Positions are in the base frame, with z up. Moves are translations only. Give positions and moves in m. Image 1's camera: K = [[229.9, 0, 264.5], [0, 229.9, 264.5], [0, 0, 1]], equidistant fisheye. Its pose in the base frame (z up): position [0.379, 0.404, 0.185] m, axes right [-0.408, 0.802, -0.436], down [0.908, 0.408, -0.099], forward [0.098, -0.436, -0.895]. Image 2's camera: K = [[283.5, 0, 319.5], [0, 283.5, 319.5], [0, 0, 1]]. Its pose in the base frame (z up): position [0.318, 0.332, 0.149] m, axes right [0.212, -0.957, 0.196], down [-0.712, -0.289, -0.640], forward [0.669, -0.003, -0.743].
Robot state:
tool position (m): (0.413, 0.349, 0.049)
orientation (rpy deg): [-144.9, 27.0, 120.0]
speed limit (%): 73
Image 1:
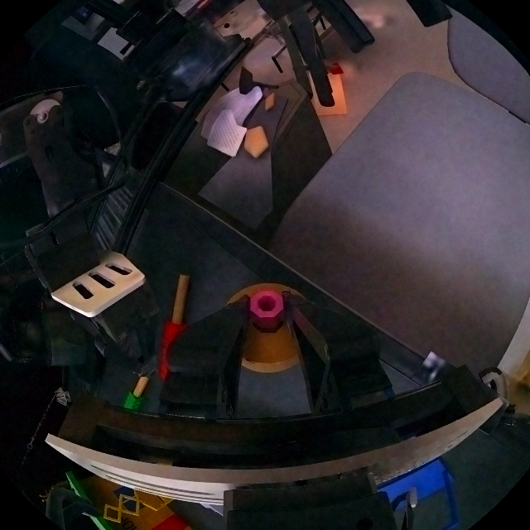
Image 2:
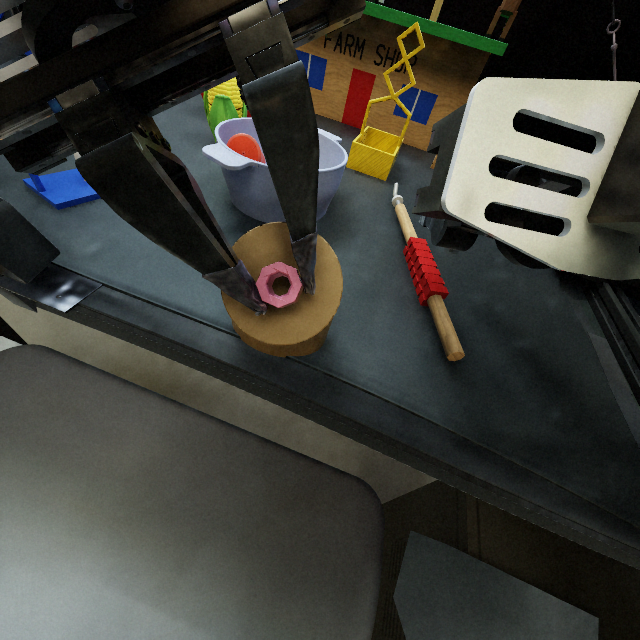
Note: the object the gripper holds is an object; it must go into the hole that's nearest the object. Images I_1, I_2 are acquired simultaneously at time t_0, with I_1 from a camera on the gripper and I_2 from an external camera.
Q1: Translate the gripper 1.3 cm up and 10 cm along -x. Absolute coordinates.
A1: (0.313, 0.349, 0.062)
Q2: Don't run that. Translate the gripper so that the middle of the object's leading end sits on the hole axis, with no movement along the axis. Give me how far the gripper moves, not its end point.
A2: (0.001, 0.001, 0.001)
